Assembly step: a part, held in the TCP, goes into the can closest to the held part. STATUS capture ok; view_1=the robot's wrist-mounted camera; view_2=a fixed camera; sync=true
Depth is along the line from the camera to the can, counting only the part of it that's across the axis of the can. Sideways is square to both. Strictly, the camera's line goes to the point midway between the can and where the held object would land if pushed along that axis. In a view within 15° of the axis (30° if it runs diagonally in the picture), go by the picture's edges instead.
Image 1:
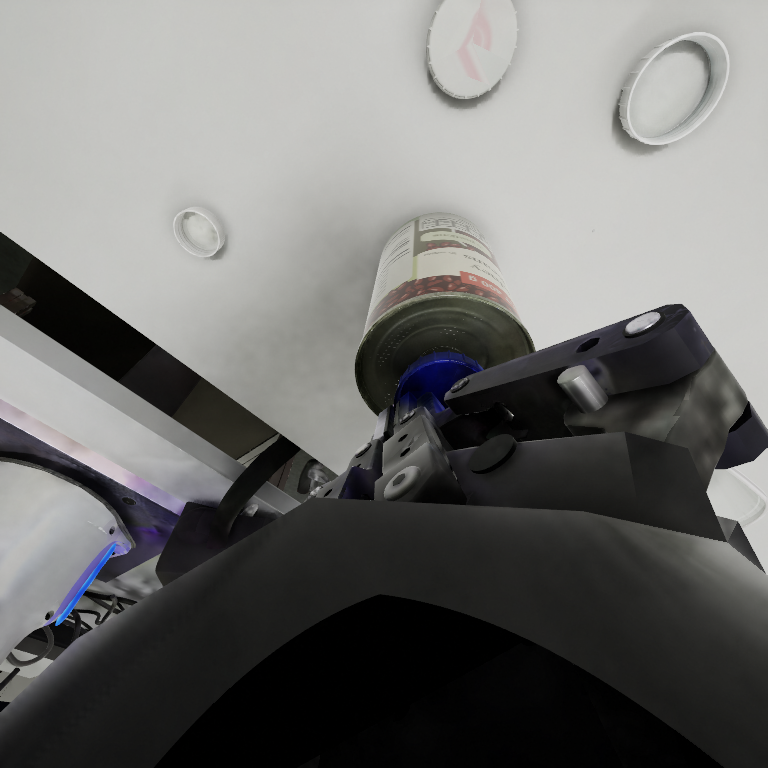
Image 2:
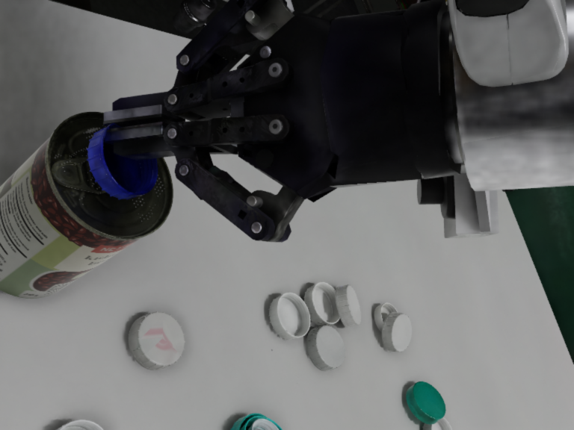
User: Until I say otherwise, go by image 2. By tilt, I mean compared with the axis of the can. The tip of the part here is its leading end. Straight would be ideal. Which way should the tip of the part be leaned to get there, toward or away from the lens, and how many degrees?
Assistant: Away from the lens, 6°
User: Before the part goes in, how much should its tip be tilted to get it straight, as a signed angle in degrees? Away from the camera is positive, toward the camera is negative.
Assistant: +6°
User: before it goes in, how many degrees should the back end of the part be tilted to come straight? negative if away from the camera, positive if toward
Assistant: +6°
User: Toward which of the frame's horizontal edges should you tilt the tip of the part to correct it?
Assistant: Toward the bottom edge
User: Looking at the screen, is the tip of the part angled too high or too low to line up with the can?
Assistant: Too high
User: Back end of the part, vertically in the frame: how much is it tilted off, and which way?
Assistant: 13°, down
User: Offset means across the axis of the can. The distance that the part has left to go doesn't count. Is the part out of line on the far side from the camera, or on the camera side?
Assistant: On the camera side, 1.3 mm.
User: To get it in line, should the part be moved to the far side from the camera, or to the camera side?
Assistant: To the far side from the camera, 1.3 mm.
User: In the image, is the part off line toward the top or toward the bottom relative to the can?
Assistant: Toward the top
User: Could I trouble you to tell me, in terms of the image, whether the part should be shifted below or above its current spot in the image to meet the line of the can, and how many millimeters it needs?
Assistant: Below, 3.7 mm
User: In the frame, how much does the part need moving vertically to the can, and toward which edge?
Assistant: 3.7 mm, toward the bottom edge
